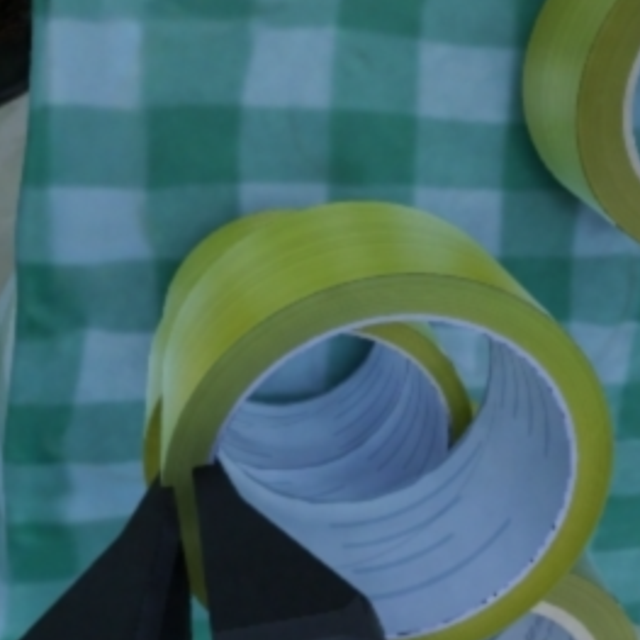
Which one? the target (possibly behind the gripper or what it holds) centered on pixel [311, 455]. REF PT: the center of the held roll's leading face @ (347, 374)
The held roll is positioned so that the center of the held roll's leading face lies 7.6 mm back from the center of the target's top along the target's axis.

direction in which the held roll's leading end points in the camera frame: [-0.10, -0.25, 0.96]
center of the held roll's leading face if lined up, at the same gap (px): (316, 476)
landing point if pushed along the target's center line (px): (341, 356)
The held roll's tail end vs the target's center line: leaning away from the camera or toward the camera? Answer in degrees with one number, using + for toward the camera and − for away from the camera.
2.7
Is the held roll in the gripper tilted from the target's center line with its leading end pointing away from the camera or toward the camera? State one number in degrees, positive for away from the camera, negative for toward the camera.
2.7
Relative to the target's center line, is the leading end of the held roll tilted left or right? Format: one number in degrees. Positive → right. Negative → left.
-1.4
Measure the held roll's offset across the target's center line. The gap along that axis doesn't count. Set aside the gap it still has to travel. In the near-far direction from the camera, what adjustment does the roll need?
Move it farther from the camera.
